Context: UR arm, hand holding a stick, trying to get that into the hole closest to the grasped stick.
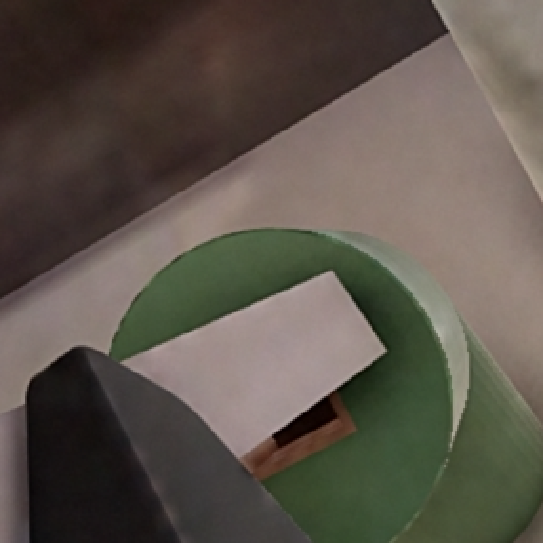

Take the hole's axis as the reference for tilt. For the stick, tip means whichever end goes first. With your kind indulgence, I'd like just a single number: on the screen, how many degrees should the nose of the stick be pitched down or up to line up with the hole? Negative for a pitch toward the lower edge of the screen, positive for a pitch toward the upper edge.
-5°
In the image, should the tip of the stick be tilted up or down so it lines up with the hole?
down
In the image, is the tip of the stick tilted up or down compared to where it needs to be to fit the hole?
up
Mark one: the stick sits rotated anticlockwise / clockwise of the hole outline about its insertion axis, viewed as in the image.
anticlockwise
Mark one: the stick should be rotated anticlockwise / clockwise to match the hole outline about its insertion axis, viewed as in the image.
clockwise
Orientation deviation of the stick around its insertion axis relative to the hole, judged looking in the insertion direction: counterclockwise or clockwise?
counterclockwise
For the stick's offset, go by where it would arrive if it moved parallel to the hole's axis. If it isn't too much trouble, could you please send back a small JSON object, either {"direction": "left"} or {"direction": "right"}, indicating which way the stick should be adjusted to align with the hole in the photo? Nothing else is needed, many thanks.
{"direction": "left"}
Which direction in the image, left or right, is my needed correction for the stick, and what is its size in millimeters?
Left, 5 mm
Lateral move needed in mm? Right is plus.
-5 mm
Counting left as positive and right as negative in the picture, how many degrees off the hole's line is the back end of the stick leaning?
8°
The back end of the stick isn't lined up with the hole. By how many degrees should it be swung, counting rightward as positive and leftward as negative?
+8°
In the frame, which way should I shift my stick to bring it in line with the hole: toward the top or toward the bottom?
bottom
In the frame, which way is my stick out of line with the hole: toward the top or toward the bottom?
top
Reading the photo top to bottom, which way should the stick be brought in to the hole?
Toward the bottom
